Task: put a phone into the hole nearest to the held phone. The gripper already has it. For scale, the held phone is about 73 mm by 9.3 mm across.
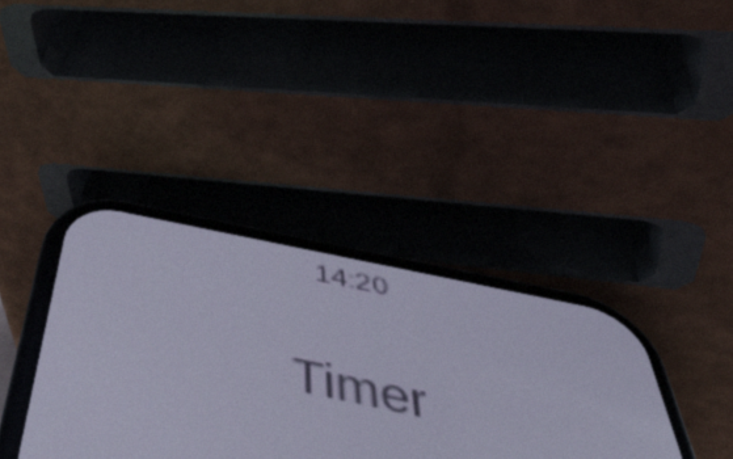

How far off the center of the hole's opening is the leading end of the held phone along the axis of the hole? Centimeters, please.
0.78 cm
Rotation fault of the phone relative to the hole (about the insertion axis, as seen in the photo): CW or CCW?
CW
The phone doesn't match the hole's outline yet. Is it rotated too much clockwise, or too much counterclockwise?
It's rotated too much clockwise.
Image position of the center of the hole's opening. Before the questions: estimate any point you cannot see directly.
(338, 221)
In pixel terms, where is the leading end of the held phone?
(337, 265)
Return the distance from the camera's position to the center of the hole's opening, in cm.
14.6 cm
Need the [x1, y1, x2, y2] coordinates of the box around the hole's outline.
[64, 167, 667, 283]
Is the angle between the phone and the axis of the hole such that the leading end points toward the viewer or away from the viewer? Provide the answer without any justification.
Away
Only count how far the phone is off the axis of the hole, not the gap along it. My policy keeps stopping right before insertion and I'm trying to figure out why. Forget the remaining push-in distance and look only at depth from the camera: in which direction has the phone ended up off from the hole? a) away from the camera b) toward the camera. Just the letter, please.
b
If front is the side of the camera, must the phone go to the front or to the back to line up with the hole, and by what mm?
To the back, 0.6 mm.
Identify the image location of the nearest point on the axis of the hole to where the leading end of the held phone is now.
(332, 267)
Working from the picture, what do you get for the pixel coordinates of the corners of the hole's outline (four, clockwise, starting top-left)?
(64, 167), (667, 222), (652, 283), (76, 220)
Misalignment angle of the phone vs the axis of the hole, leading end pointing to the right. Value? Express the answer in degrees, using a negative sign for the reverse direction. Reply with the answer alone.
-8.0
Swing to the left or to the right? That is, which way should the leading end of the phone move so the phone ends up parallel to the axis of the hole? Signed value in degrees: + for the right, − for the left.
+8.0
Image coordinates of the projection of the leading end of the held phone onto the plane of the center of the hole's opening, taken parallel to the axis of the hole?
(343, 219)
